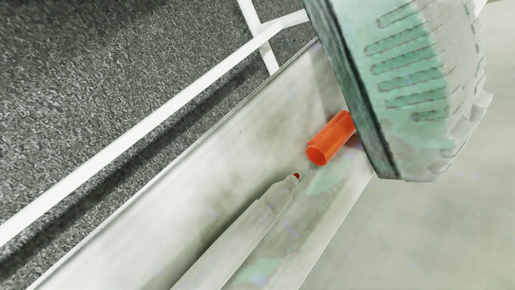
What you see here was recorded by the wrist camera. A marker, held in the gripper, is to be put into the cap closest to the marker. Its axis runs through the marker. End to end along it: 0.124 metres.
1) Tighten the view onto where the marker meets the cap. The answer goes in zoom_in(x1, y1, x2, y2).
zoom_in(260, 130, 360, 230)
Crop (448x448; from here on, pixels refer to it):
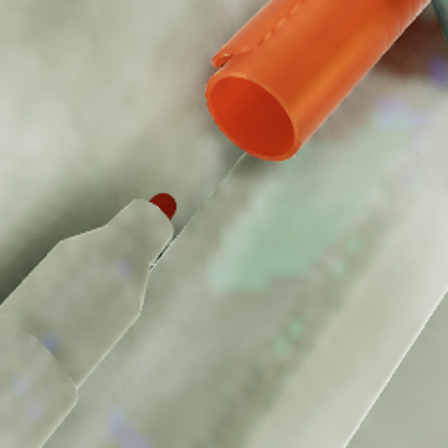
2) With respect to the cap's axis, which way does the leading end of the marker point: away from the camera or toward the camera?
toward
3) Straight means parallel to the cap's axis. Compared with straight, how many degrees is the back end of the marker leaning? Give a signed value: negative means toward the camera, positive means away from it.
+3°
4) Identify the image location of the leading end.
(170, 198)
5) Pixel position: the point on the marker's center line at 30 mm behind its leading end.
(28, 357)
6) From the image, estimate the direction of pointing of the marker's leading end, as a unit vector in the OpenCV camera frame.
[0.66, -0.61, 0.44]
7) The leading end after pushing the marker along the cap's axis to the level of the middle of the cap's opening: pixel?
(249, 116)
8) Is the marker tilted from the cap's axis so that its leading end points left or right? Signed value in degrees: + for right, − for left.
-2
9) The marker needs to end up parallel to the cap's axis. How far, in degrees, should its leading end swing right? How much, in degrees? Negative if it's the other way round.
2
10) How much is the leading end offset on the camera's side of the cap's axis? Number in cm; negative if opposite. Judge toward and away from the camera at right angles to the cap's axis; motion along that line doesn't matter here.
-0.03
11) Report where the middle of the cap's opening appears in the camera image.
(251, 117)
